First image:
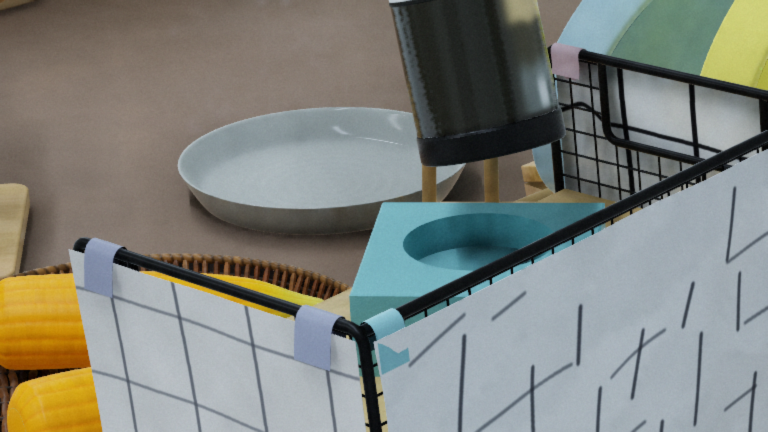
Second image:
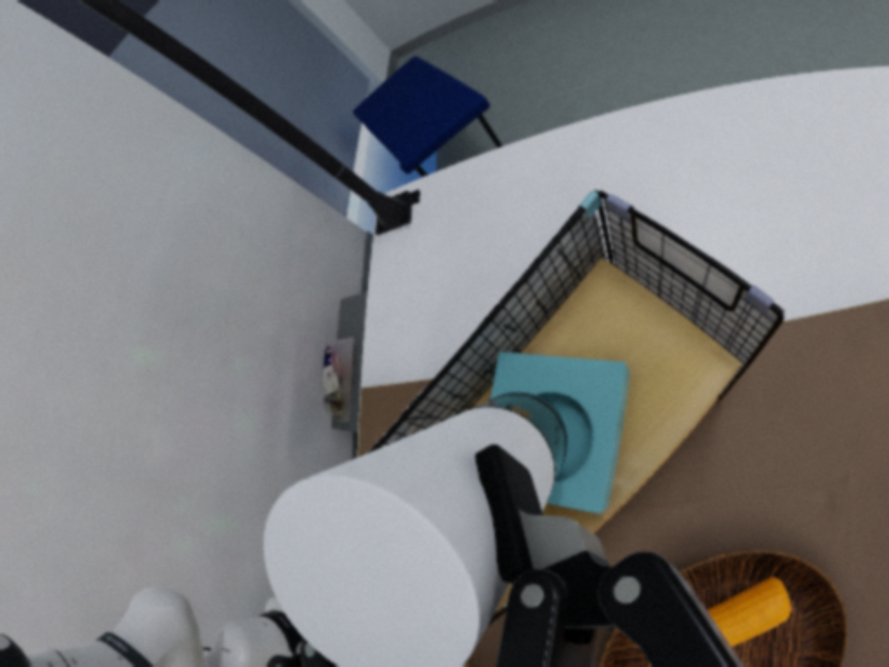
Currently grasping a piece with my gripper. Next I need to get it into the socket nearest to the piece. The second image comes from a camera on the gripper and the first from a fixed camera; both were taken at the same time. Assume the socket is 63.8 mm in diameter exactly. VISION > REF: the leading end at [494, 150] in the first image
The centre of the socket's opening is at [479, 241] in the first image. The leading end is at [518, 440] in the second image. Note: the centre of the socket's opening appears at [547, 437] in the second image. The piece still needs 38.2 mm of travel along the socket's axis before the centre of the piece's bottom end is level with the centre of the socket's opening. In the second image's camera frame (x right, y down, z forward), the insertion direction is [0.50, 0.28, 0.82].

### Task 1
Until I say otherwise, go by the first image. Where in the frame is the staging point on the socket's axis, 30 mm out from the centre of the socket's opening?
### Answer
[476, 173]
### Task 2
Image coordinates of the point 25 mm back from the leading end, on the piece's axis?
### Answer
[481, 91]
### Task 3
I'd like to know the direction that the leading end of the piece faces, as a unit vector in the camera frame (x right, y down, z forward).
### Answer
[0.21, 0.97, 0.11]
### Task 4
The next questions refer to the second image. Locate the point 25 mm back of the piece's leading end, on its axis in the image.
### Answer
[509, 450]
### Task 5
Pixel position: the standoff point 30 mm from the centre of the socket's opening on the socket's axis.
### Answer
[534, 434]
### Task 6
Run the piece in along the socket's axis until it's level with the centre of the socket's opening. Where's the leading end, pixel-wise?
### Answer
[537, 443]
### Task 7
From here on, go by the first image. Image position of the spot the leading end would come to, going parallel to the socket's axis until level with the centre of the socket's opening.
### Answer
[497, 236]
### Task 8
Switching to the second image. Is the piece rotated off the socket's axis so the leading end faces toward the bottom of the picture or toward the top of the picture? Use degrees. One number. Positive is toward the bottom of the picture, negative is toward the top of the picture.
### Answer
-13
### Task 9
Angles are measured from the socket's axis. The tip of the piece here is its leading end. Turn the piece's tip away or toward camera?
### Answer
toward
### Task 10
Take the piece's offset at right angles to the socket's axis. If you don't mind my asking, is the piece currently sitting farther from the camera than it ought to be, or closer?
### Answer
farther
